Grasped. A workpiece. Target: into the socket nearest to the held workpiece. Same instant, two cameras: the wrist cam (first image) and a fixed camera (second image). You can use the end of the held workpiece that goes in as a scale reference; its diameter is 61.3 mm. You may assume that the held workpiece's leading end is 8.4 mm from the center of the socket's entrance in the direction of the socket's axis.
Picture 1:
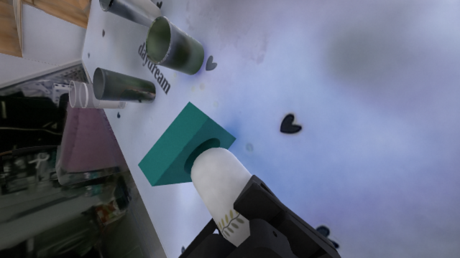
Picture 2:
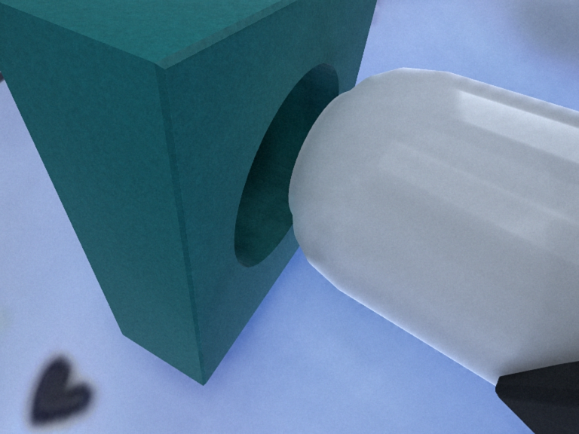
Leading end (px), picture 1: (206, 158)
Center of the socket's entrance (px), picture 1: (203, 156)
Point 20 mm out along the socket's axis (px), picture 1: (213, 165)
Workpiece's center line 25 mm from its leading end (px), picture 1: (216, 172)
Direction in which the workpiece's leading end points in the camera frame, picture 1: [-0.61, -0.64, 0.47]
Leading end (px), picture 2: (326, 157)
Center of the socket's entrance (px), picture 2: (293, 172)
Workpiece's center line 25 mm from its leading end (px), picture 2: (407, 194)
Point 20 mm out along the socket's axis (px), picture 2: (353, 198)
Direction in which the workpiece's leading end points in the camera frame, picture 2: [-0.82, -0.45, 0.36]
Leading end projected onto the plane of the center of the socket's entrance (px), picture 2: (300, 147)
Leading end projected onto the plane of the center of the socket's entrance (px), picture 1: (202, 154)
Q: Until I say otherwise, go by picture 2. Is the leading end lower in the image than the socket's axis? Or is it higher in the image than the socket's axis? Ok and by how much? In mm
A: 8 mm higher
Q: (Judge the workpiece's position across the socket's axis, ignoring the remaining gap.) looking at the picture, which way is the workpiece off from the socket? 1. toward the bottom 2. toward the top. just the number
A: 2
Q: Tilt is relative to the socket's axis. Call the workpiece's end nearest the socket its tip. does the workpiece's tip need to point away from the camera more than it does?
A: no
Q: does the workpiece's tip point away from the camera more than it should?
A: yes
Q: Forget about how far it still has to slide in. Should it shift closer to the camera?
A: No
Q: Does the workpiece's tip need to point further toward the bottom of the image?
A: Yes
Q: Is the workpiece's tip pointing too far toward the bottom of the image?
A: No
